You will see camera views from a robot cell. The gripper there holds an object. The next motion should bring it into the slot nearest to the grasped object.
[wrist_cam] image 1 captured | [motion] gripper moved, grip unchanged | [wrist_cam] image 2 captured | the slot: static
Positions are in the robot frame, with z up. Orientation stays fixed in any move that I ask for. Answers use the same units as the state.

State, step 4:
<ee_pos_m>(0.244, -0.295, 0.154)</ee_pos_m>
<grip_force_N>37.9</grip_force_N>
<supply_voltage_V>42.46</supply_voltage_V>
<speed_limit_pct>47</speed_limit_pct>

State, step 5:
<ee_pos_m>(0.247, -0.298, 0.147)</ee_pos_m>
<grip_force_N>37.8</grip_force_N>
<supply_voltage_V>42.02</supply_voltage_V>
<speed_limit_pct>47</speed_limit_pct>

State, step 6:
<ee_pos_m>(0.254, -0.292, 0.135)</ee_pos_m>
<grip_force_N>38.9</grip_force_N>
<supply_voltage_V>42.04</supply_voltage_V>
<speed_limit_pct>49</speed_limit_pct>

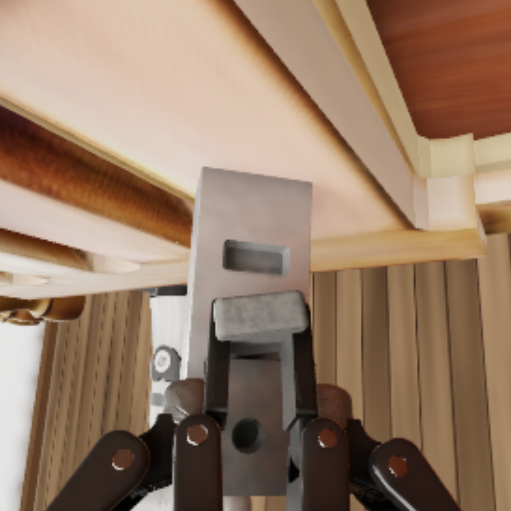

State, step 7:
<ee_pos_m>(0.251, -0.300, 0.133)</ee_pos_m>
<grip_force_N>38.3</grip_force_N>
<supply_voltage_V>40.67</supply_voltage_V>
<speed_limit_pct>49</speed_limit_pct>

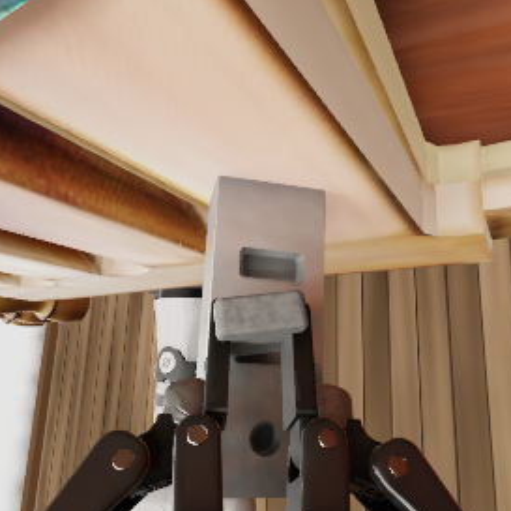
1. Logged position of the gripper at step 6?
(0.254, -0.292, 0.135)
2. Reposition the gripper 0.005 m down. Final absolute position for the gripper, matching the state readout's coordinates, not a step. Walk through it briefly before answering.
Now at (0.251, -0.300, 0.133)
Move by (0.000, 0.000, -0.005)
x: 0.251 + 0.000 = 0.251
y: -0.300 + 0.000 = -0.300
z: 0.133 - 0.005 = 0.128
Answer: (0.251, -0.300, 0.128)
